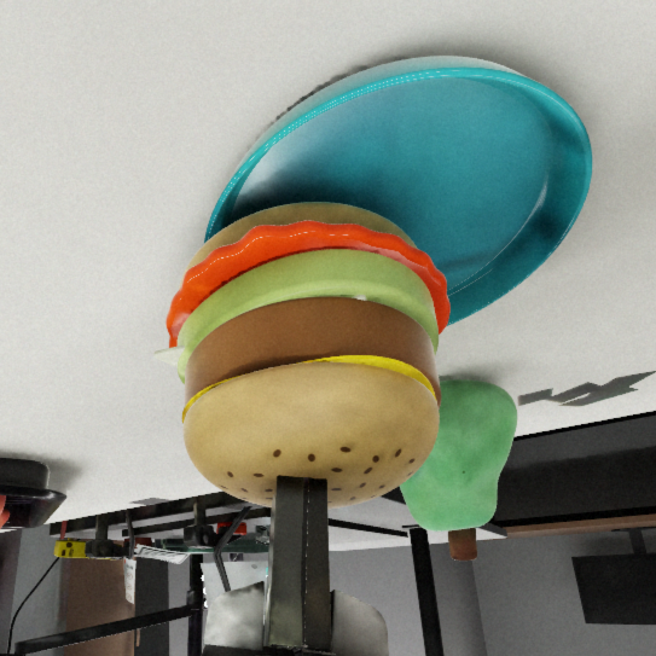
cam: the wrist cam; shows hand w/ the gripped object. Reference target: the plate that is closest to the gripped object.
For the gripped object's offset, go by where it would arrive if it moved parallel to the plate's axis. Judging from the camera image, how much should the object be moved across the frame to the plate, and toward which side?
24.4 mm toward the right
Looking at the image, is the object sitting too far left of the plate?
Yes
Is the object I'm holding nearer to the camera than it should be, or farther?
It's farther than it should be.
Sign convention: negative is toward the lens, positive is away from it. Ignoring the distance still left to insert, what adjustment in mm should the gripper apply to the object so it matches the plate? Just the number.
-2.3
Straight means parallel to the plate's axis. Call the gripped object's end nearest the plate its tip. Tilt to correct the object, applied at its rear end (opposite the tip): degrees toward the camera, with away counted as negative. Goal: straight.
-4°
